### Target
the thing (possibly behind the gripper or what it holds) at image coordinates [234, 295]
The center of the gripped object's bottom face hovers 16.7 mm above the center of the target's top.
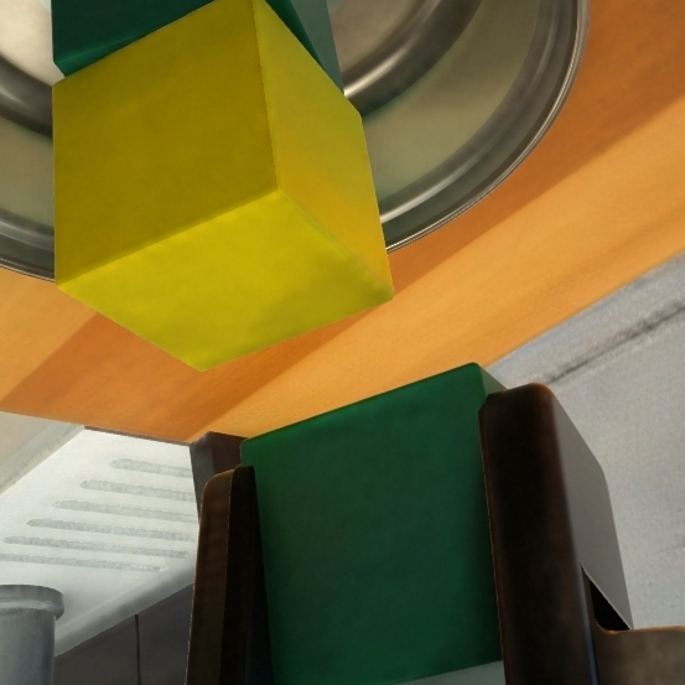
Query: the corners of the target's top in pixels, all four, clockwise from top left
(49, 288), (279, 189), (398, 301), (200, 375)
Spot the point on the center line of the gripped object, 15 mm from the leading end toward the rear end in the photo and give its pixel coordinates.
(430, 561)
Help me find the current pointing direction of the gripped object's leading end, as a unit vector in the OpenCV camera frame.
[-0.14, -0.88, 0.45]
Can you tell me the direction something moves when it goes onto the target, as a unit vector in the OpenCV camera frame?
[-0.14, -0.87, 0.47]
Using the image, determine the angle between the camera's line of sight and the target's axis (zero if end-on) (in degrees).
59.6°
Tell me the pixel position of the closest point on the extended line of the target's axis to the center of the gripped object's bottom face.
(248, 426)
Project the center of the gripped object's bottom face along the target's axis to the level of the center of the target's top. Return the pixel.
(385, 312)
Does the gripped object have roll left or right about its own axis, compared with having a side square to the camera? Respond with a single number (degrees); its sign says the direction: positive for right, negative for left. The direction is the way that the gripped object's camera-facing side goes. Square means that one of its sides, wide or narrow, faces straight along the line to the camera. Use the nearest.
-21.8
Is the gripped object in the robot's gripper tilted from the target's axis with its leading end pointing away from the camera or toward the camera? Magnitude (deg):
Toward, 1.3°
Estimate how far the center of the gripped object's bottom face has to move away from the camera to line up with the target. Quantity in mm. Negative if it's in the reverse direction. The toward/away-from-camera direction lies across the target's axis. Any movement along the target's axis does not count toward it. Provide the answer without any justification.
-9.6
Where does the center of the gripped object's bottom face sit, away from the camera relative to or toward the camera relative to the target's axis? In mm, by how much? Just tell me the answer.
Away, 9.6 mm
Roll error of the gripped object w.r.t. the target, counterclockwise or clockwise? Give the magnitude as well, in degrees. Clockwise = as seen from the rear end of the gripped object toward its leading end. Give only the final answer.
Counterclockwise, 1.5°
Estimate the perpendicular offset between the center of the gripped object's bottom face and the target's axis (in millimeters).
20.2 mm
